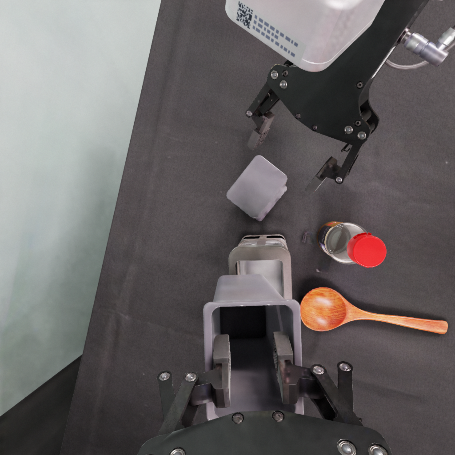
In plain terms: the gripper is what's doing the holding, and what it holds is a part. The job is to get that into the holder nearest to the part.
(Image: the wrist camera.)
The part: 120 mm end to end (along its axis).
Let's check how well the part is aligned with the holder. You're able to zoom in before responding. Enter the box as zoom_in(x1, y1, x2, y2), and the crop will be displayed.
zoom_in(160, 230, 330, 400)
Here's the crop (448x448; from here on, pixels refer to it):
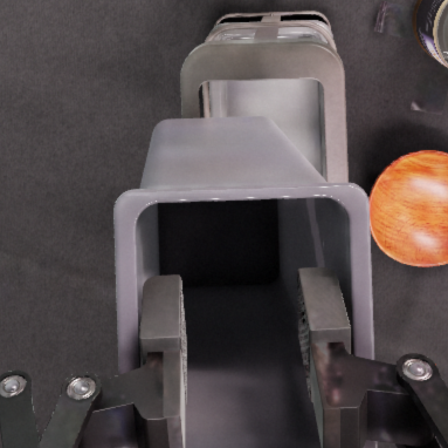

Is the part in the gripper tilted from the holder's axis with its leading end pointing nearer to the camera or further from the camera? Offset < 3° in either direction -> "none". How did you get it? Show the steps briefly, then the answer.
Leading end at (217, 202)
50 mm back along its center line: (225, 245)
If it were straight, that would be at (200, 253)
The difference has a component of 14.2 px nearer to the camera
At about 3.46 px/mm, that's 14.2 / 3.46 = 4.1 mm
Its rear end leans asin(4.1 / 50) = 5° that way, so its leading end points further from the camera
So: further

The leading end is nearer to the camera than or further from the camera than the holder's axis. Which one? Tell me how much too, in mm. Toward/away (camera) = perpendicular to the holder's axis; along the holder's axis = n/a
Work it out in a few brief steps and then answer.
Leading end at (217, 202), holder at (263, 164)
Gap along the axis ≈ 20.1 mm
Pushed straight in, it lands at (222, 186)
Its miss has a component of 31.6 px further from the camera
Scale that way ≈ 2.7 px/mm
Offset = 31.6 / 2.7 = 11.7 mm
So: further, 11.7 mm

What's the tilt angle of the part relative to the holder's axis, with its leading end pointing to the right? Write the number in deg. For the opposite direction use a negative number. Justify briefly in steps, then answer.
Leading end at (217, 202)
50 mm back along its center line: (225, 245)
If it were straight, that would be at (200, 253)
The difference has a component of 22.3 px to the right
At about 3.56 px/mm, that's 22.3 / 3.56 = 6.3 mm
Its rear end leans asin(6.3 / 50) = 7° that way, so its leading end points to the left
So: -7

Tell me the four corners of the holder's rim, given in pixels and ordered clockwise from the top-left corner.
(197, 81), (323, 78), (330, 249), (204, 248)

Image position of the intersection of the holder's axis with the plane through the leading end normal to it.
(261, 179)
